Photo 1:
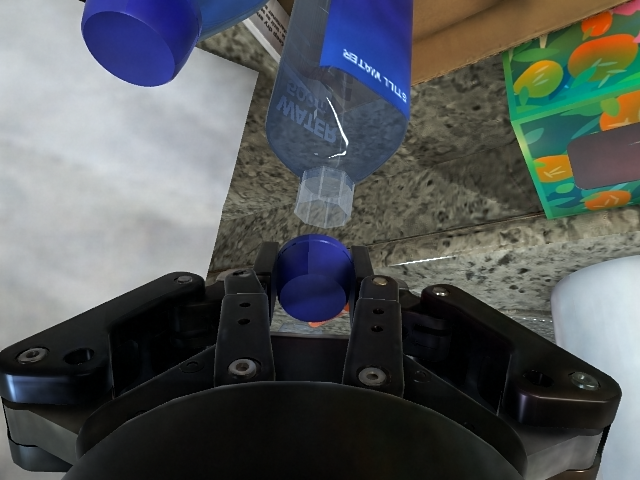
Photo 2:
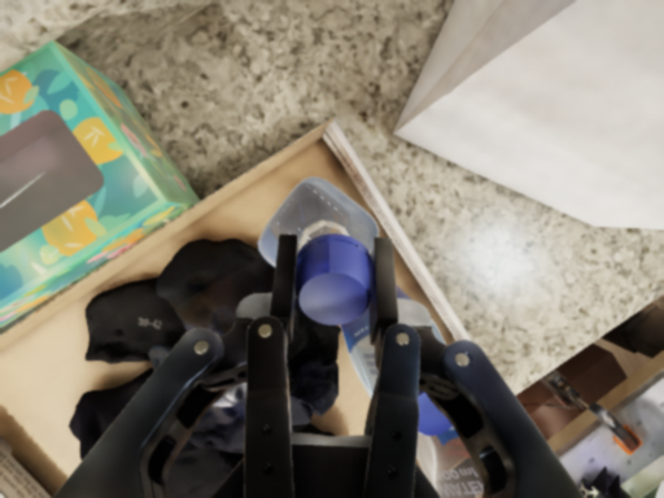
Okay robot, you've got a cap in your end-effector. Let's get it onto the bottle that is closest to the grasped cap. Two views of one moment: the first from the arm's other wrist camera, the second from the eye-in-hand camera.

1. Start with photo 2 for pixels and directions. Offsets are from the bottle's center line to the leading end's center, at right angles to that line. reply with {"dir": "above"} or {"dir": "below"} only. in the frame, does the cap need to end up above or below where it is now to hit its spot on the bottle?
{"dir": "above"}
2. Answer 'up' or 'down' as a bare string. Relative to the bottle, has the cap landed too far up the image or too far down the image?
down
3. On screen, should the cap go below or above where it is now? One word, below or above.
above
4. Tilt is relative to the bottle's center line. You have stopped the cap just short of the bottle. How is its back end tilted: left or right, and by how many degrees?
Left, 7°
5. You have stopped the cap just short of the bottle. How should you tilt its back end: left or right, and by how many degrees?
Right, 7°
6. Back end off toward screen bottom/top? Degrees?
Toward screen bottom, 26°
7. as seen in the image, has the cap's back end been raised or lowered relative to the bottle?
it's been lowered.
